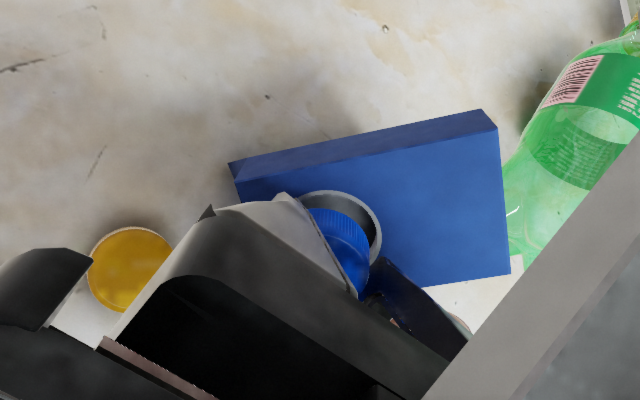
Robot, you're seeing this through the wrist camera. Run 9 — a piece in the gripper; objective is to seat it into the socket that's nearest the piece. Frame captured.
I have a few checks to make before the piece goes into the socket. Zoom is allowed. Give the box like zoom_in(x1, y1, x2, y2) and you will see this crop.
zoom_in(220, 130, 400, 310)
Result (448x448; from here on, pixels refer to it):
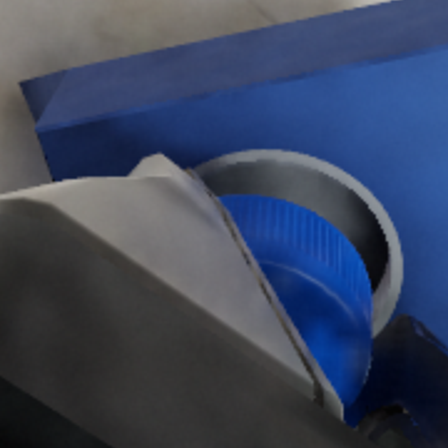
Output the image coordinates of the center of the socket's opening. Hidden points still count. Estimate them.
[269, 270]
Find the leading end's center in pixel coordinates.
[247, 302]
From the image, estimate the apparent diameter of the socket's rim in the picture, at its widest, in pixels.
243
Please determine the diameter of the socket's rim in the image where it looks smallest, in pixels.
208
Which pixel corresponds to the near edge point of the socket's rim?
[283, 161]
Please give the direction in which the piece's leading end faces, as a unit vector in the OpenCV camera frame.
[0.05, -0.46, 0.89]
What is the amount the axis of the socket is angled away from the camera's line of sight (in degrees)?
31
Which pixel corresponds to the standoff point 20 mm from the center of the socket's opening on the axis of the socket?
[258, 362]
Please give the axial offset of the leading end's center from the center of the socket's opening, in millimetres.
6.9
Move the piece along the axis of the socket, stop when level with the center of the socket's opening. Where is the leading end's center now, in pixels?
[251, 273]
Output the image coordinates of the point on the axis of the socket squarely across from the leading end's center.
[265, 299]
